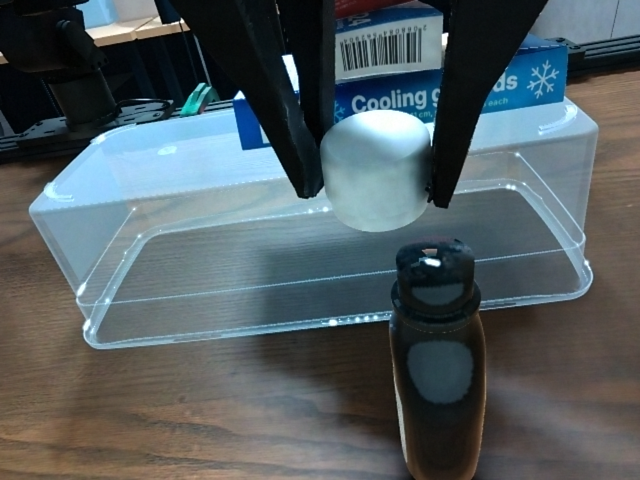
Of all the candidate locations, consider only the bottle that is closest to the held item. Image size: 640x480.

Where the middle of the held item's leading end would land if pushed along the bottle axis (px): (385, 255)
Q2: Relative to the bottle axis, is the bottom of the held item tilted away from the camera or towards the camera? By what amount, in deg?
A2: 8° away
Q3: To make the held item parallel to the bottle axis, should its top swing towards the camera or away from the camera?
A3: Away
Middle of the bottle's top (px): (434, 258)
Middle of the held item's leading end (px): (379, 198)
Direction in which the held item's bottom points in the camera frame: [0.17, 0.69, 0.70]
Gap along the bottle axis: 22 mm
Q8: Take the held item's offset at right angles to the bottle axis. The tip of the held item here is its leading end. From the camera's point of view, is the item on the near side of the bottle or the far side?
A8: The far side.
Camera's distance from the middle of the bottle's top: 14.3 cm
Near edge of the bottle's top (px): (437, 284)
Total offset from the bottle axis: 16 mm
